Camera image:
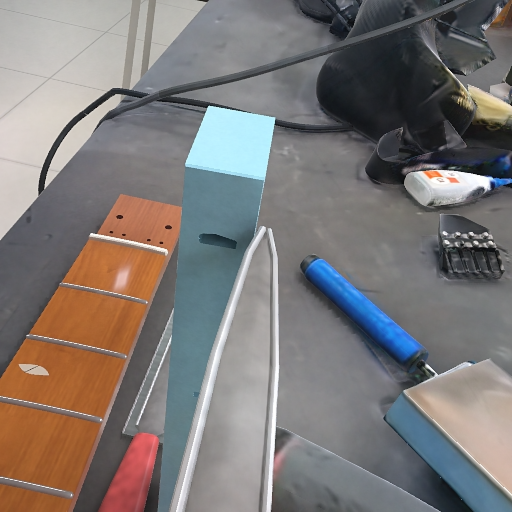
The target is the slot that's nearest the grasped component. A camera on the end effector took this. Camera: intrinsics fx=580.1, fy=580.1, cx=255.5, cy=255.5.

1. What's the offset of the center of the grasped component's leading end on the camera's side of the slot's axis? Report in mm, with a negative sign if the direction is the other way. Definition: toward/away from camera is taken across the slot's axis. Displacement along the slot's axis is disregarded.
+5.8

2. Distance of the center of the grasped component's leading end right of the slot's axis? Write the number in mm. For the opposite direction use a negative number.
+9.3

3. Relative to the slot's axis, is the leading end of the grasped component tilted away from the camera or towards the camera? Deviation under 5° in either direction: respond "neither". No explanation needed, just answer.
Away

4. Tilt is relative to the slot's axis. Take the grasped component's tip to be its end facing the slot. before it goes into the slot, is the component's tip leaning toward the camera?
no
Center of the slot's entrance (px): [217, 240]
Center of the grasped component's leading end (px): [265, 229]
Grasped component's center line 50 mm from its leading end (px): [239, 392]
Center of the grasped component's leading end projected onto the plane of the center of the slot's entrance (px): [265, 227]
